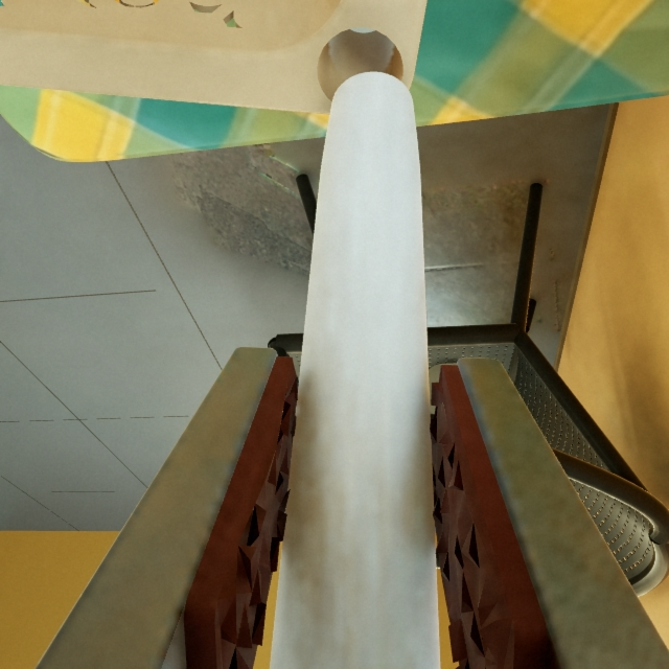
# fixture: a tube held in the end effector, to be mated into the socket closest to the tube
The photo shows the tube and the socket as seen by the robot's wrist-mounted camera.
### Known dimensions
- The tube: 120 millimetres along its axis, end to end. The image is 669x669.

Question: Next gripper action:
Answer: Tilt the tube's rear end 7° towards the camera, pivoting on its leading end. Move the tube 2.7 mm left and 3.0 mm towards the camera. Then guide it straight in.
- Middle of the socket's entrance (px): (360, 71)
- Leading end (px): (372, 107)
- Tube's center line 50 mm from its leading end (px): (364, 336)
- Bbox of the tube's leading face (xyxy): [331, 70, 413, 140]
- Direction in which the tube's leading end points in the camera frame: [0.05, -0.85, 0.52]
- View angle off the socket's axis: 27°
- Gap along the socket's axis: 7.0 mm
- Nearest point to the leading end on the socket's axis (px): (358, 91)
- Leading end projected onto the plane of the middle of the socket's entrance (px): (373, 87)
